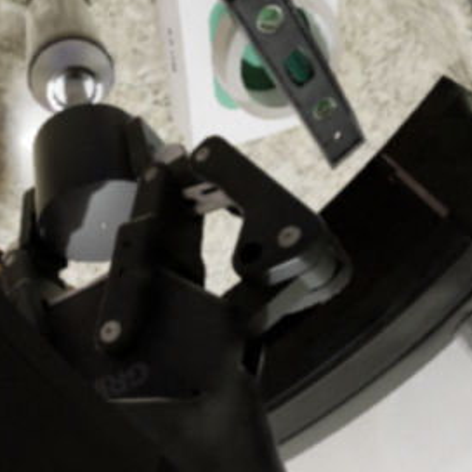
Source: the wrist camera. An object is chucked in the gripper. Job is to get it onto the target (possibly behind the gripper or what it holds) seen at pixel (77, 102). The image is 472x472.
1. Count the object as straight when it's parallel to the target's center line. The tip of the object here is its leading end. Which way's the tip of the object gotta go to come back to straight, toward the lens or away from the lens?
Away
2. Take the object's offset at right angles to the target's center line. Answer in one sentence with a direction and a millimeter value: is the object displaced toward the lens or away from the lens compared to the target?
It is displaced 6.8 mm away from the lens.
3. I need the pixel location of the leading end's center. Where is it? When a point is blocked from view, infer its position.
[88, 148]
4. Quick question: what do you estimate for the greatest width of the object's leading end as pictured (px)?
112
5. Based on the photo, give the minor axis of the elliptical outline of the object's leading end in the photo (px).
83
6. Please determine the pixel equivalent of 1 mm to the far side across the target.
1.7
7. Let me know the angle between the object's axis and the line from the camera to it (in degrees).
41
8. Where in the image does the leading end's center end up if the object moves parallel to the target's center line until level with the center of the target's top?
[80, 113]
